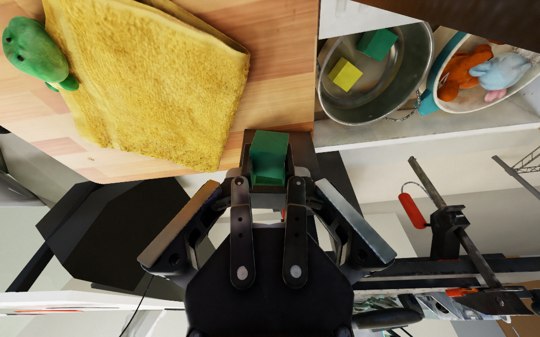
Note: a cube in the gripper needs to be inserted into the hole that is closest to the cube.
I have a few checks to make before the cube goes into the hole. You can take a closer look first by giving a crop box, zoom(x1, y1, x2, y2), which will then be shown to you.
zoom(210, 130, 310, 230)
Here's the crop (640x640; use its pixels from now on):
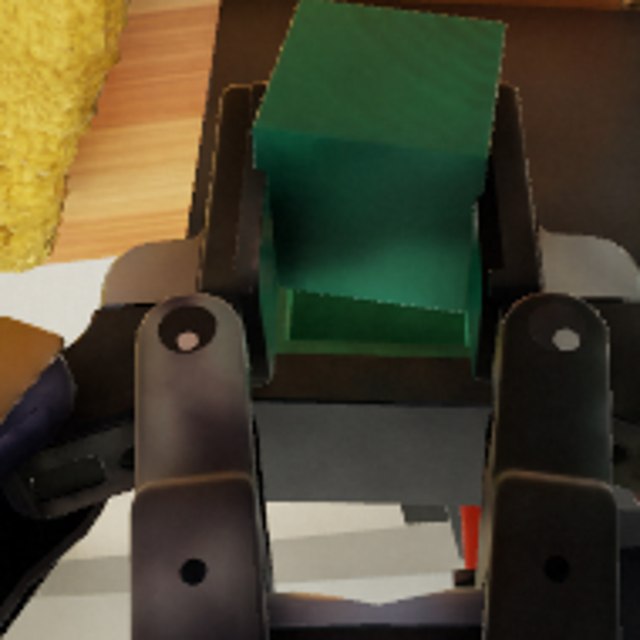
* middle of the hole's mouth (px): [383, 265]
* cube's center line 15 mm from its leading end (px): [382, 152]
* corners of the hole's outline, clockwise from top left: [293, 193], [471, 199], [482, 345], [283, 340]
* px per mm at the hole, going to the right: 6.0
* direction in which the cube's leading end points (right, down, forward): [-0.04, 0.69, 0.72]
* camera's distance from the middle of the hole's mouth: 18.7 cm
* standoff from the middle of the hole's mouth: 20 mm
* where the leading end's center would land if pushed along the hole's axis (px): [373, 307]
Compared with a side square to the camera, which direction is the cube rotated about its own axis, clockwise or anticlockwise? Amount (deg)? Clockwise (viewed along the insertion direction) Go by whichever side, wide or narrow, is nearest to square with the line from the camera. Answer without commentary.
7 degrees clockwise
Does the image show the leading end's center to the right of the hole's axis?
no
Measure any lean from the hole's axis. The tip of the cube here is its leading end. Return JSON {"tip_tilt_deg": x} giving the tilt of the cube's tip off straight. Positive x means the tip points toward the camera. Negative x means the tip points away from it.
{"tip_tilt_deg": 4}
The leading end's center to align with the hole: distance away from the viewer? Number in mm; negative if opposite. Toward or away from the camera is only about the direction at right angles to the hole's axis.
9
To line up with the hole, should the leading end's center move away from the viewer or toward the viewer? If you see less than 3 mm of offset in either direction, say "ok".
away
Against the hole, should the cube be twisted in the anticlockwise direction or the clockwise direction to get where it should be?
anticlockwise
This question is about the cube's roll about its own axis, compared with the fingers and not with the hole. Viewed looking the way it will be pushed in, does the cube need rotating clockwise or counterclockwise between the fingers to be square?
counterclockwise
